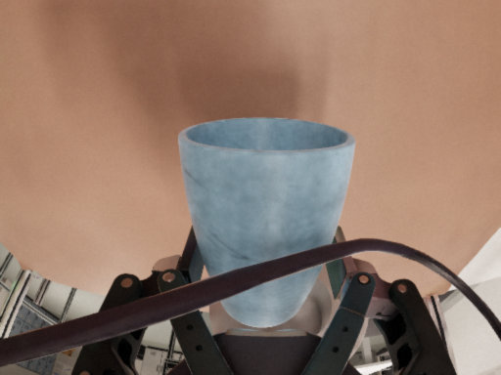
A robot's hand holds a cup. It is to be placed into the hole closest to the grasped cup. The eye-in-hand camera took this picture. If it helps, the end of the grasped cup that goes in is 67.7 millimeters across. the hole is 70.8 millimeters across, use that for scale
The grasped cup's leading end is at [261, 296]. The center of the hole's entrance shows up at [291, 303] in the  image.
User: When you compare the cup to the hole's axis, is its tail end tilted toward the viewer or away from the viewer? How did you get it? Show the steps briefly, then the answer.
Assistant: Leading end at [261, 296]
50 mm back along its center line: [264, 234]
If it were straight, that would be at [263, 255]
The difference has a component of 23.5 px away from the viewer
At about 1.58 px/mm, that's 23.5 / 1.58 = 14.9 mm
Its tail end leans asin(14.9 / 50) = 17° that way, so its leading end points toward the viewer
Answer: away

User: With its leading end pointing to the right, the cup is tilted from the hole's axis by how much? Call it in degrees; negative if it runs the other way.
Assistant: 3

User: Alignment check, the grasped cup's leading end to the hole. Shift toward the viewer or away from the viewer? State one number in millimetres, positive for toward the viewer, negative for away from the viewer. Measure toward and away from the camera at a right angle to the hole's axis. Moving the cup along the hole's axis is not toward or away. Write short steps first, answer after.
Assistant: Leading end at [261, 296], hole at [291, 303]
Gap along the axis ≈ 48.9 mm
Pushed straight in, it lands at [260, 319]
Its miss has a component of 21.0 px toward the viewer
Scale that way ≈ 1.08 px/mm
Offset = 21.0 / 1.08 = 19.4 mm
Answer: -19.4
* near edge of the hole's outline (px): [284, 342]
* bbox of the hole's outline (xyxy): [249, 268, 331, 342]
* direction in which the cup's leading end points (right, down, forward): [0.00, 0.91, 0.40]
